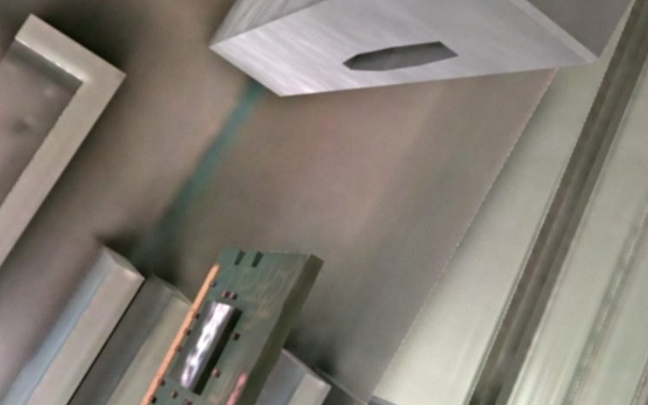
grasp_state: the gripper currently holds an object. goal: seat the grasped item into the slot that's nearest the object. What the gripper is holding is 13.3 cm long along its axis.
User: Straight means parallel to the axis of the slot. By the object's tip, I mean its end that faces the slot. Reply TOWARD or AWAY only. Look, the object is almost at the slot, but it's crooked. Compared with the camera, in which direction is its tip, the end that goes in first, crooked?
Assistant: AWAY
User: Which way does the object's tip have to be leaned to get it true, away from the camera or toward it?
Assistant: Toward
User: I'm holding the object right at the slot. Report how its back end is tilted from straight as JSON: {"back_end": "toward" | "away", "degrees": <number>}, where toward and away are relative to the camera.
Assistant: {"back_end": "toward", "degrees": 6}
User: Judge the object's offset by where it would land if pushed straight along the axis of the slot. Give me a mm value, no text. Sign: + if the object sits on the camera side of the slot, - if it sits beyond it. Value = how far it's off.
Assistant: 4.2
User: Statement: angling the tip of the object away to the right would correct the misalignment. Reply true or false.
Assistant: true
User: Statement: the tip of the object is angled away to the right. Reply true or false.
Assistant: false
